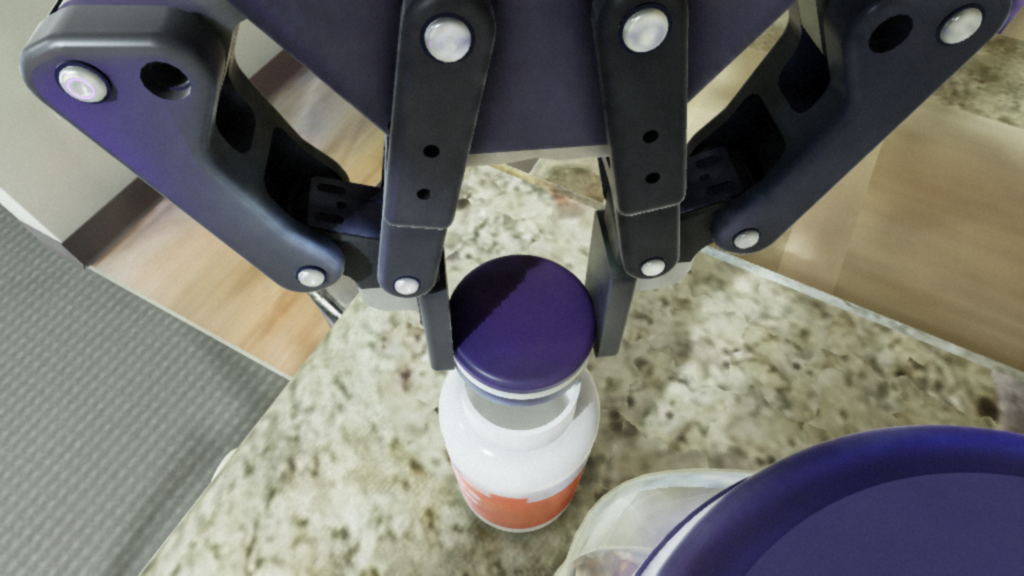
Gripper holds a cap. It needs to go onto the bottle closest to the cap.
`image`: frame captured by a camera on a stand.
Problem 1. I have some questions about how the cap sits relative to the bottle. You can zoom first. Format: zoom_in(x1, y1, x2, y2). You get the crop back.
zoom_in(390, 190, 660, 460)
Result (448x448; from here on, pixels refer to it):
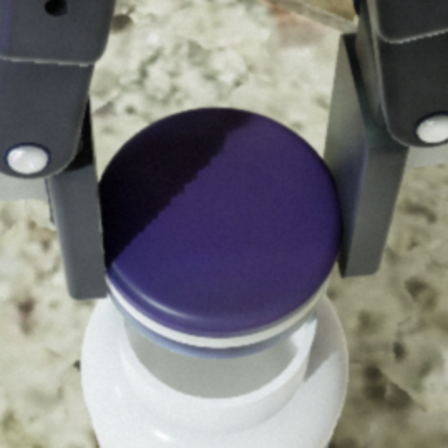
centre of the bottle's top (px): (215, 308)
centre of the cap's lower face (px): (215, 248)
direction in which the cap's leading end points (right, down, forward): [-0.02, 0.51, 0.86]
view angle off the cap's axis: 26 degrees
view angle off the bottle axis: 23 degrees
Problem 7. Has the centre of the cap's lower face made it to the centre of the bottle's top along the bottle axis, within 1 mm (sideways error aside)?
no
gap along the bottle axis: 3.3 mm
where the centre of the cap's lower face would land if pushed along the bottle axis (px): (215, 256)
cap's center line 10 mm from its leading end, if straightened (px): (216, 220)
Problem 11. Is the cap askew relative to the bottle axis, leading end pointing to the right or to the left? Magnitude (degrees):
left, 1 degree
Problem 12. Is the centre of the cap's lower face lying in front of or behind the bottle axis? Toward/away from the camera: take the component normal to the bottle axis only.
behind
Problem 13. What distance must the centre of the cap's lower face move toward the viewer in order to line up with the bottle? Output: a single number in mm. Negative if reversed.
9.7
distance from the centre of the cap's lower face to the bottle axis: 9.7 mm
